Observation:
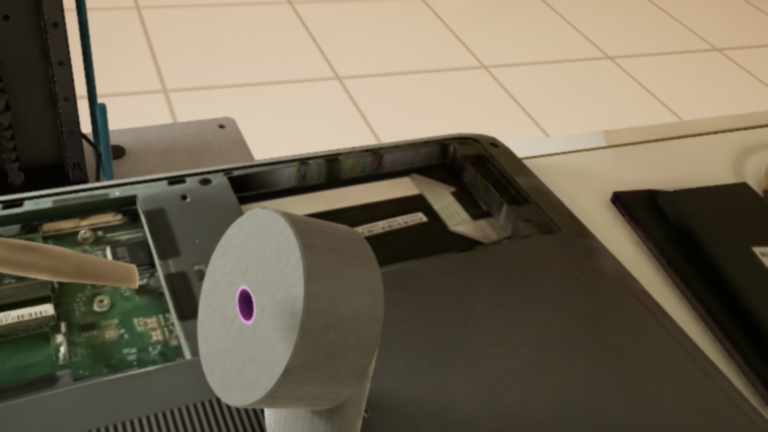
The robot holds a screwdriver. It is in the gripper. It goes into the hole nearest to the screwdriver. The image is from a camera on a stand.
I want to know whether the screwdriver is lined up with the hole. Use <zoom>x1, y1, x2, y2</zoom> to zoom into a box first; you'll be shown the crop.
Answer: <zoom>0, 130, 290, 420</zoom>
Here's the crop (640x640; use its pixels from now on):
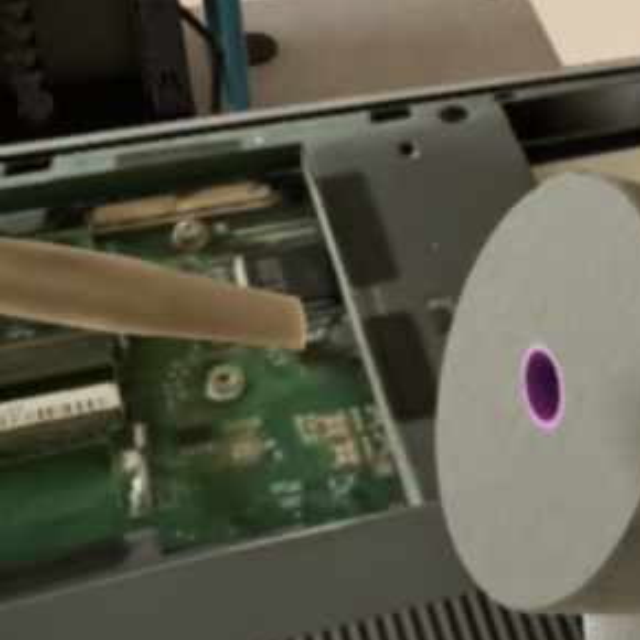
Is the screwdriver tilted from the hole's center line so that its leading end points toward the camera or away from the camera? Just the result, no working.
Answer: toward
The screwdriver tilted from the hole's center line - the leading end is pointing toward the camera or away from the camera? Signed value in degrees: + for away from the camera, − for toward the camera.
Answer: -5
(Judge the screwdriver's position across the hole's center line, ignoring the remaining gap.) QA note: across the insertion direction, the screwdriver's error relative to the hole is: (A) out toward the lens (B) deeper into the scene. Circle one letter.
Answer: B
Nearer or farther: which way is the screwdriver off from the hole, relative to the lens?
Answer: Farther
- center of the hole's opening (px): (542, 385)
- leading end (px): (301, 323)
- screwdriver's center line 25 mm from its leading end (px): (31, 280)
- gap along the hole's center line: 28 mm
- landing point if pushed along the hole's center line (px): (540, 356)
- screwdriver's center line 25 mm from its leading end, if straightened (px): (35, 286)
